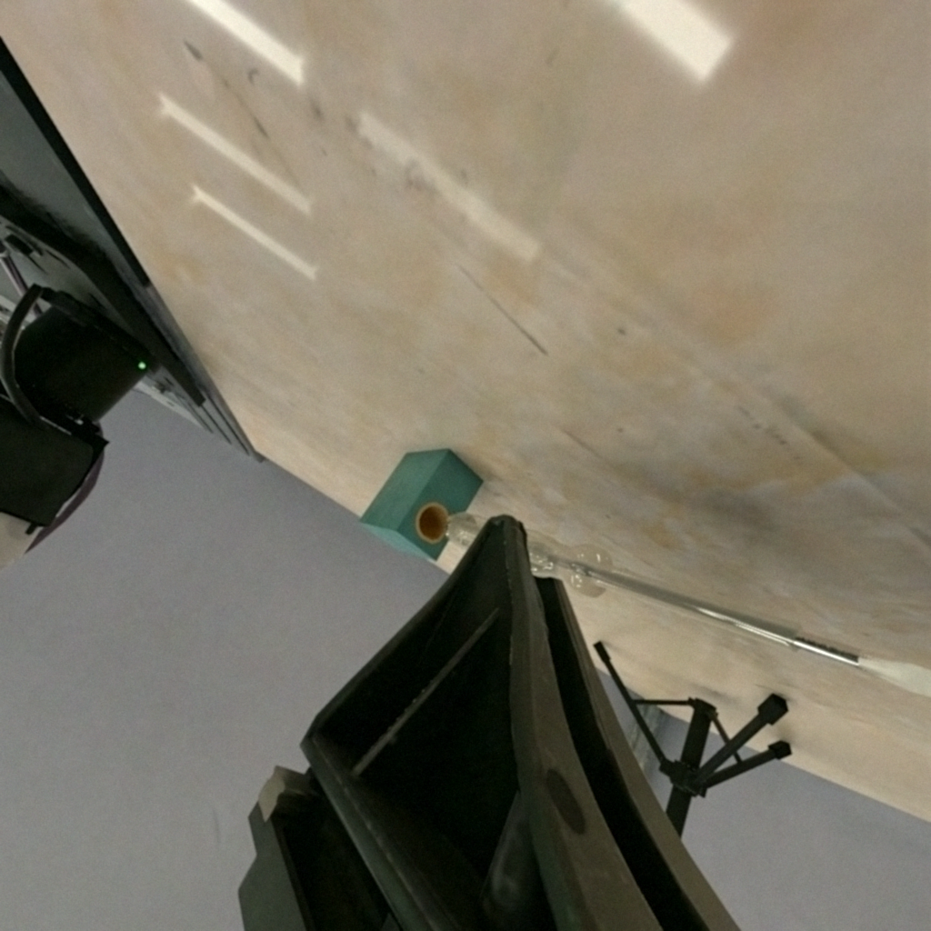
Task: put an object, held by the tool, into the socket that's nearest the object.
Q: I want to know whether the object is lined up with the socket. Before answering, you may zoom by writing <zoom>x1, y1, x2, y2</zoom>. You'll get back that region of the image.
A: <zoom>360, 480, 500, 620</zoom>
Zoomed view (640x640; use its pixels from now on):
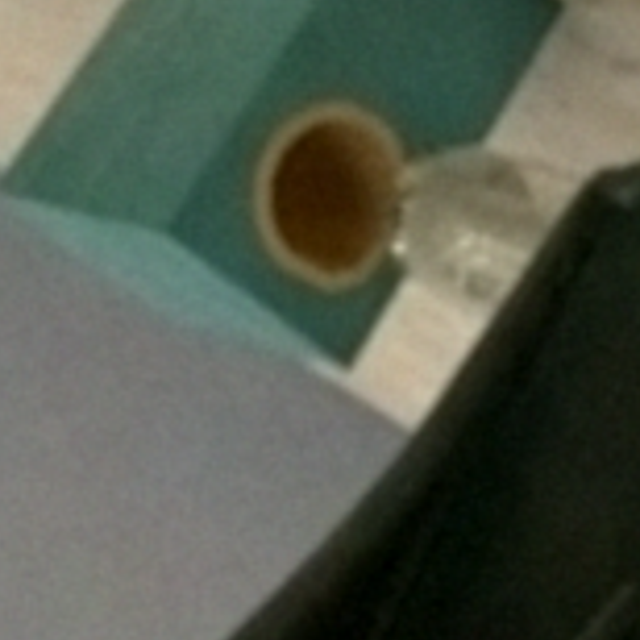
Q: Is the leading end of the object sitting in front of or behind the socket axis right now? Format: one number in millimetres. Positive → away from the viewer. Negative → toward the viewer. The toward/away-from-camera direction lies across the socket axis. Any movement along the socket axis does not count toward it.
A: -6
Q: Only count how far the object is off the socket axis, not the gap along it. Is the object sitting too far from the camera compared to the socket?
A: No
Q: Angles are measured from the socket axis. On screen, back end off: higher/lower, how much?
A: Lower, 4°
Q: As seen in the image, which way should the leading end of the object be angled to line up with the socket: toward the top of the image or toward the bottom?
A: bottom
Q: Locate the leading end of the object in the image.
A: x=437, y=214
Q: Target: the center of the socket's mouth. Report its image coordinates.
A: x=334, y=196
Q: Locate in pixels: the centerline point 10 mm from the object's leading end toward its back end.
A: x=495, y=233
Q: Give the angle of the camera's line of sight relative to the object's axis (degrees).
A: 32
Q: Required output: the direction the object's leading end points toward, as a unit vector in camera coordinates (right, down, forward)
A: [-0.53, -0.04, 0.85]
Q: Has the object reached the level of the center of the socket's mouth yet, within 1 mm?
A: No
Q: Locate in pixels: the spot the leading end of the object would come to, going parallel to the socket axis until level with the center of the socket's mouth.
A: x=282, y=187
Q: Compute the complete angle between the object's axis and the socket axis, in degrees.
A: 5
